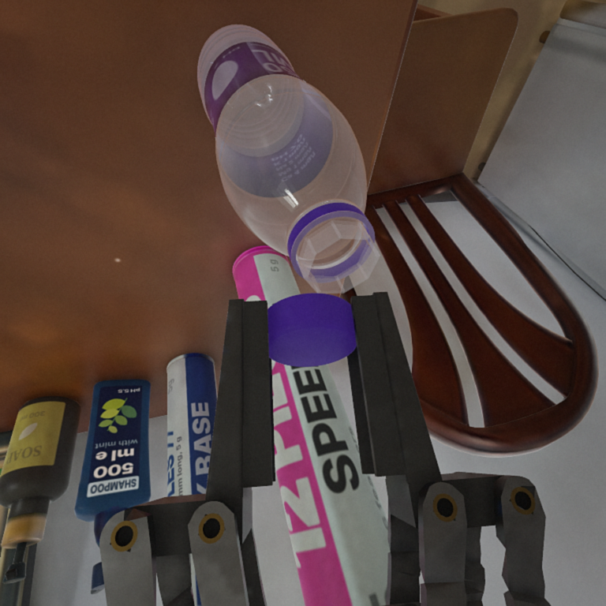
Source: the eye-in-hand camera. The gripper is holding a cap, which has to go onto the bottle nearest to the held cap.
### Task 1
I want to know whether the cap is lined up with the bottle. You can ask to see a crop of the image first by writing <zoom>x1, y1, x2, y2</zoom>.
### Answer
<zoom>150, 170, 420, 440</zoom>
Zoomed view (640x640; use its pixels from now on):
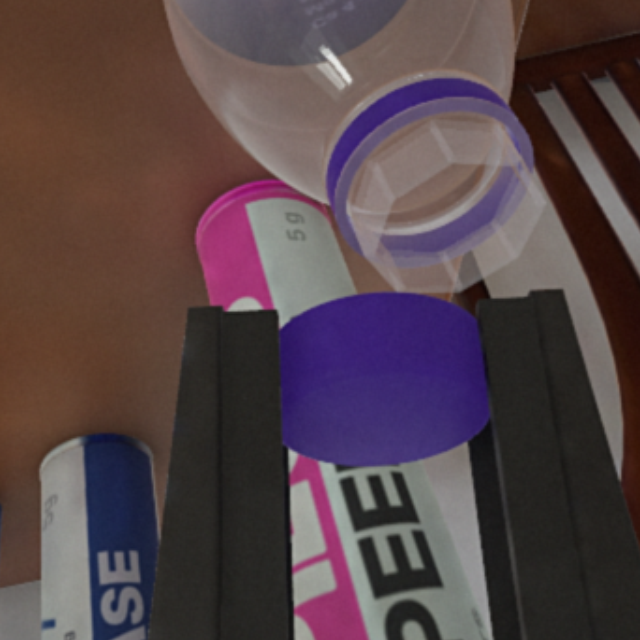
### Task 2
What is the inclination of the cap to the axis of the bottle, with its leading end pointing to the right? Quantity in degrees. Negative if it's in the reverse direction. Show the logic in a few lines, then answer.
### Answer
Leading end at (376, 353)
10 mm back along its center line: (382, 413)
If it were straight, that would be at (396, 406)
The difference has a component of 16.3 px to the left
At about 6.98 px/mm, that's 16.3 / 6.98 = 2.3 mm
Its rear end leans asin(2.3 / 10) = 13° that way, so its leading end points to the right
Answer: 13
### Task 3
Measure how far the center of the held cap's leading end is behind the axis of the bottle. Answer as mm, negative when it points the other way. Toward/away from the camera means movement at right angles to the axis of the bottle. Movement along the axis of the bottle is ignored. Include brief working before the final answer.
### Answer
Leading end at (376, 353), bottle at (456, 229)
Gap along the axis ≈ 6.3 mm
Pushed straight on, it lands at (365, 323)
Its miss has a component of 48.0 px away from the viewer
Scale that way ≈ 4.38 px/mm
Offset = 48.0 / 4.38 = 11.0 mm
Answer: 11.0
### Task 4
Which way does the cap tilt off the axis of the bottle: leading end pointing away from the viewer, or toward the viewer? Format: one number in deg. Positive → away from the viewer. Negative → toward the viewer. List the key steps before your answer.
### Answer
Leading end at (376, 353)
10 mm back along its center line: (382, 413)
If it were straight, that would be at (396, 406)
The difference has a component of 2.6 px away from the viewer
At about 3.86 px/mm, that's 2.6 / 3.86 = 0.7 mm
Its rear end leans asin(0.7 / 10) = 4° that way, so its leading end points toward the viewer
Answer: -4
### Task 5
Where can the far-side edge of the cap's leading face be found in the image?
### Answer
(405, 399)
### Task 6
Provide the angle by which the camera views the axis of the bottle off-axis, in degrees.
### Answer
47°
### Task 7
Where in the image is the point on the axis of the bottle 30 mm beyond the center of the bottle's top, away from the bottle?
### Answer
(544, 392)
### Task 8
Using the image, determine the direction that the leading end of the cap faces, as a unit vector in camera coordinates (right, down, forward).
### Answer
[-0.07, -0.83, 0.55]
